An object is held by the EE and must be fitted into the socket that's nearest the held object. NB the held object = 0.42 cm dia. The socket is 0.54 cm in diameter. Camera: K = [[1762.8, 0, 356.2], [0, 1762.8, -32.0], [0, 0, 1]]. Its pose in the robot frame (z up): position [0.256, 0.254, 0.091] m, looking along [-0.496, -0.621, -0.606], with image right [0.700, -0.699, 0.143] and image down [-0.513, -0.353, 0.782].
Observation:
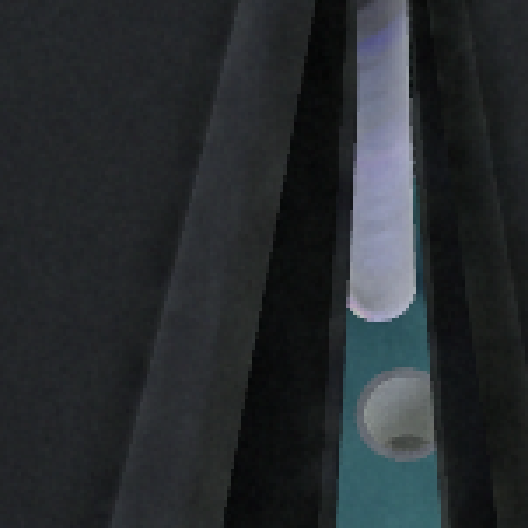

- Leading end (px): (378, 291)
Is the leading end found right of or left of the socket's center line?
Left
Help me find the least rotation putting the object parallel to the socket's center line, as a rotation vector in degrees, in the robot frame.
[0, 0, 0]
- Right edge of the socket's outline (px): (444, 411)
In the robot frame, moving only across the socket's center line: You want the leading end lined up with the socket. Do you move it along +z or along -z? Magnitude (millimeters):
-z, 1.9 mm
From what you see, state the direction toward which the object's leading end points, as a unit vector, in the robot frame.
[-0.68, -0.73, -0.01]
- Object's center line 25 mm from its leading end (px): (364, 47)
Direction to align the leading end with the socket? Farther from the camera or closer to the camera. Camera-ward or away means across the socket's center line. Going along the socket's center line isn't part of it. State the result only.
Farther
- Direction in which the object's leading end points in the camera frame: [0.04, 0.60, 0.80]
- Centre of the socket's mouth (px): (404, 413)
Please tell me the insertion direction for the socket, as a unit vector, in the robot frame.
[-0.68, -0.74, 0.00]
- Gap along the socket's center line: 22.0 mm
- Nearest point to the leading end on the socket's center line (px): (396, 259)
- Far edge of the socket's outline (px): (401, 376)
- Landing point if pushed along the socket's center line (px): (388, 442)
